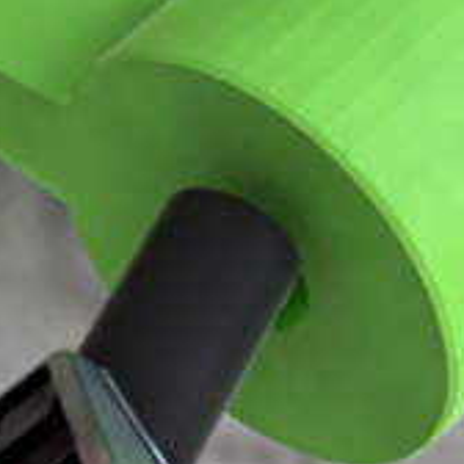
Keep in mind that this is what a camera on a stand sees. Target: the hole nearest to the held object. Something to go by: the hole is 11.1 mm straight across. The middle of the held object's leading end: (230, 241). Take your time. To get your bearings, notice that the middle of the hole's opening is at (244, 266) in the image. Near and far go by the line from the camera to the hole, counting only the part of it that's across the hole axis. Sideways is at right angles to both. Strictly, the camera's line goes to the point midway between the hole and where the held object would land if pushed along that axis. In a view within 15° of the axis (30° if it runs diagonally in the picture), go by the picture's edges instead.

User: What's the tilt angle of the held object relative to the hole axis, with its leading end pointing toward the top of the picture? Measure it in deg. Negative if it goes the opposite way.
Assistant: 14.8

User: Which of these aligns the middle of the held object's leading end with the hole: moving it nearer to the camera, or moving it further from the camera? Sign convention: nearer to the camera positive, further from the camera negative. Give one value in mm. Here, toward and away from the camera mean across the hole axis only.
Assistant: -5.3

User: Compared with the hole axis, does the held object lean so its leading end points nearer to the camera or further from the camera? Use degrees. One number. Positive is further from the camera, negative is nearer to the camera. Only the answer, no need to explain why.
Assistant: 3.1

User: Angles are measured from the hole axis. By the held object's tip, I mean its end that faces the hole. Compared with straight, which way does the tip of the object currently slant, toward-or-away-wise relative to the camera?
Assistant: Away from the camera

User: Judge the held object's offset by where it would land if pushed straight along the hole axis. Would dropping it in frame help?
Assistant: Yes

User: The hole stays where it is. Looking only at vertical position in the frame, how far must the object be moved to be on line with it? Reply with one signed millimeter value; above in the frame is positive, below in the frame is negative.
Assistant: -1.9 mm

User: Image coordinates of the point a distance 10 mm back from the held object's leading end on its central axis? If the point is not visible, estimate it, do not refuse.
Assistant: (167, 351)

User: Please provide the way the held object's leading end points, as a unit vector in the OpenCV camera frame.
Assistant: [0.47, -0.68, 0.56]

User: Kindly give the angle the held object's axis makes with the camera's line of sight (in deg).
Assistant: 56.1°

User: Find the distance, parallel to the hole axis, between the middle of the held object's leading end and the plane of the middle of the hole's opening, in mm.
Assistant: 2.8 mm

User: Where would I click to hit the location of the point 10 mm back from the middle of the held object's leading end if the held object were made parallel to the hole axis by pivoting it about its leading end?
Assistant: (134, 328)

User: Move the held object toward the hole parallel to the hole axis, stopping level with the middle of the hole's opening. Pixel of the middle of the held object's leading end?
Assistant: (255, 217)
